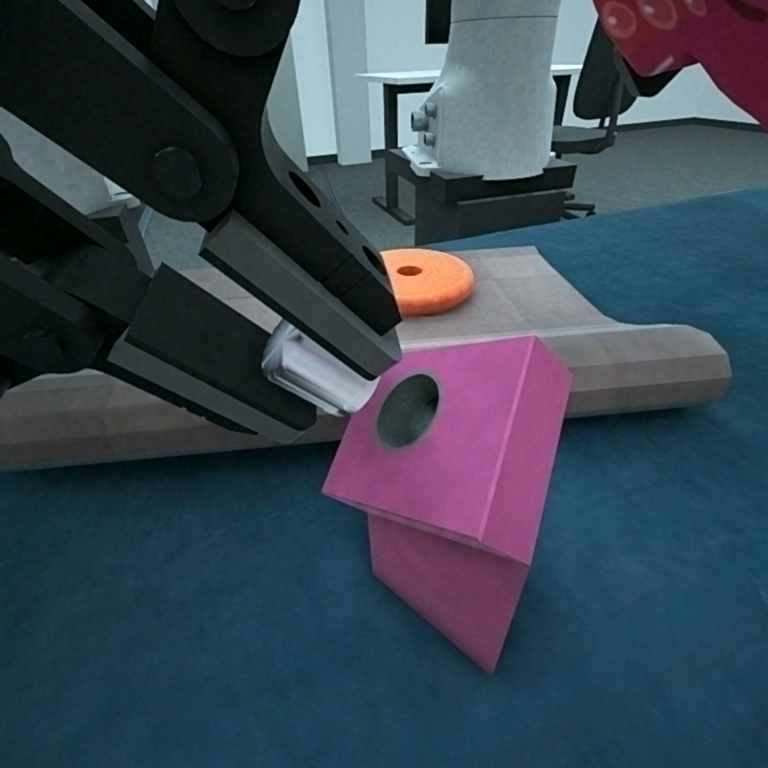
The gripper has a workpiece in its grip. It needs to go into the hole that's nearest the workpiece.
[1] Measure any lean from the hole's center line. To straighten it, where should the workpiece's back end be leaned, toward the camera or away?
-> It should be leaned away from the camera.
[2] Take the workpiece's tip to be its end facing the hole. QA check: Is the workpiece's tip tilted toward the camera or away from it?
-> The tip is tilted 2.6° away from the camera.
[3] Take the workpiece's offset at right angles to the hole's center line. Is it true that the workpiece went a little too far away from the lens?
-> No
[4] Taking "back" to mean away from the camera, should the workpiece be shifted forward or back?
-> back
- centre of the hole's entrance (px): (406, 409)
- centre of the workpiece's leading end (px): (353, 379)
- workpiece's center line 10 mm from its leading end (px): (316, 358)
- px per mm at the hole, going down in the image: 4.2
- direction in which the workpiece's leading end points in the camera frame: [0.70, 0.41, 0.59]
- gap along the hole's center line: 17 mm
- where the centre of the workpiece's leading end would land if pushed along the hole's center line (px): (407, 414)
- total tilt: 4.0 degrees
